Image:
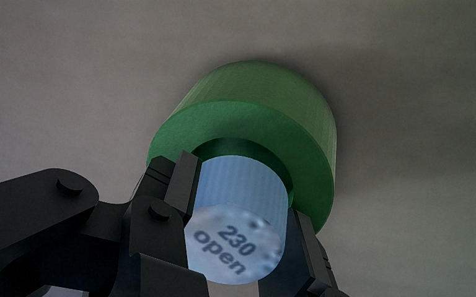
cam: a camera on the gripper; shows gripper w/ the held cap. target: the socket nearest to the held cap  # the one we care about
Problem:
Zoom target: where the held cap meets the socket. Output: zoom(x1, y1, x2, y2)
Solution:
zoom(120, 47, 370, 297)
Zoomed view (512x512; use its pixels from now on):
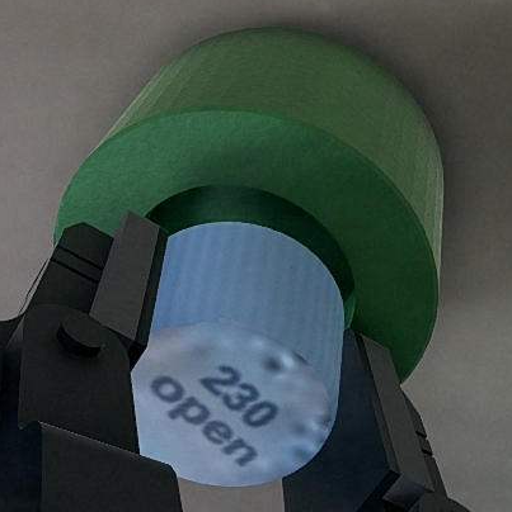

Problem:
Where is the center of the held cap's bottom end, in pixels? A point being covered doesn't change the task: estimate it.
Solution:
[236, 308]

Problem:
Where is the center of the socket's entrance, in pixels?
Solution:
[237, 288]

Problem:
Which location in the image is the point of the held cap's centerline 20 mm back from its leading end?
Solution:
[219, 398]

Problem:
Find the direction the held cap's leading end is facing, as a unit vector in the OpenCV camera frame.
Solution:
[0.11, -0.54, 0.84]

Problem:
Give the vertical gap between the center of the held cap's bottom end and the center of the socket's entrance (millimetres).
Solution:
5.3 mm

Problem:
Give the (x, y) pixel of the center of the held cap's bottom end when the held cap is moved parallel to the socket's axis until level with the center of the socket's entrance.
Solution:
[243, 289]

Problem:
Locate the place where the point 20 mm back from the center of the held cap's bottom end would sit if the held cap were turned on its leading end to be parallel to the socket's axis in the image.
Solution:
[205, 391]

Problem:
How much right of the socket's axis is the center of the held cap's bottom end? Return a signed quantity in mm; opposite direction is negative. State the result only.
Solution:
+0.9

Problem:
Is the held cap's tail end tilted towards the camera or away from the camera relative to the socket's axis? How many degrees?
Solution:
away, 1°

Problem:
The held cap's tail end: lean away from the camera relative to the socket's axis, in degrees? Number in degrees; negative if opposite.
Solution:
+1

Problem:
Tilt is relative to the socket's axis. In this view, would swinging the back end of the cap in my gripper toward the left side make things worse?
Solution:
No

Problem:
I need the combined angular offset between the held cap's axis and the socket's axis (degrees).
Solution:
7°
